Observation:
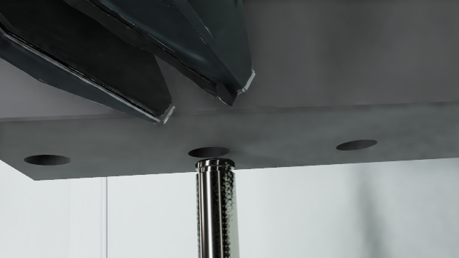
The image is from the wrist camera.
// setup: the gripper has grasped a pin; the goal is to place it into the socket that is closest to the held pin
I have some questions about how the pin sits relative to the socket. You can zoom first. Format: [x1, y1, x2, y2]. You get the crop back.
[150, 88, 320, 258]
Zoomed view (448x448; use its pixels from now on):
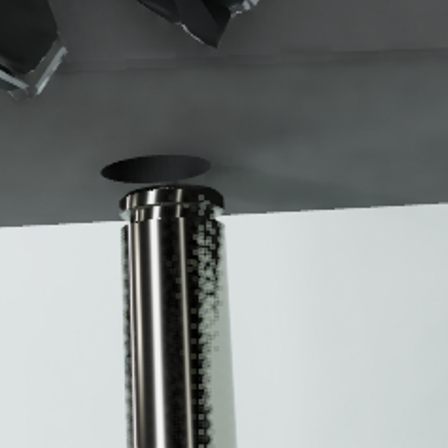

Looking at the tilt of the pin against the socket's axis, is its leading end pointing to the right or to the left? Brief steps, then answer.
Leading end at (171, 195)
20 mm back along its center line: (178, 372)
If it were straight, that would be at (184, 372)
The difference has a component of 5.1 px to the left
At about 9.1 px/mm, that's 5.1 / 9.1 = 0.6 mm
Its tail end leans asin(0.6 / 20) = 2° that way, so its leading end points to the right
=> right

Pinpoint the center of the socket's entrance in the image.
(156, 169)

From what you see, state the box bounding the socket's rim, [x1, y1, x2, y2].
[100, 154, 212, 183]

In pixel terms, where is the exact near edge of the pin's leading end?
(170, 182)

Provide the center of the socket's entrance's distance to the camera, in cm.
13.2 cm

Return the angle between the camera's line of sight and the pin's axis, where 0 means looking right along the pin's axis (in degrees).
77°

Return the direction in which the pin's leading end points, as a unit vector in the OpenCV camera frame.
[-0.05, -0.95, 0.30]

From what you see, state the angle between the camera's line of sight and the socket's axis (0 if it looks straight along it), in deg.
76°

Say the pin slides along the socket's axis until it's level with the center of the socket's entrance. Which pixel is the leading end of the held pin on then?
(169, 172)
